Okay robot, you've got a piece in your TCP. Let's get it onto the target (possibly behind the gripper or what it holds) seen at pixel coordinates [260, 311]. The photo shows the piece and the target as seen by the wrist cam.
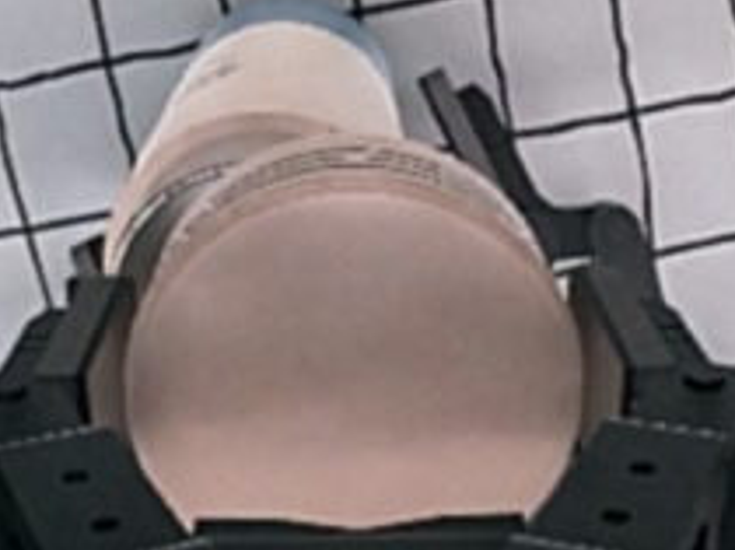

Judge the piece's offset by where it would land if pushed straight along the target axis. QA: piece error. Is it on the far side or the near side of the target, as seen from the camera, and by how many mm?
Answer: Near side, 8 mm

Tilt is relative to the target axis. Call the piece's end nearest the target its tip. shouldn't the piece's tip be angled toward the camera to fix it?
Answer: yes

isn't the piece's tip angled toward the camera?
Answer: no

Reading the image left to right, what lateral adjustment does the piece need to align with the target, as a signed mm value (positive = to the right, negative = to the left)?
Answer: -15 mm

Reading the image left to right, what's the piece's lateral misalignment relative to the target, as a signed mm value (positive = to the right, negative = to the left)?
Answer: +15 mm
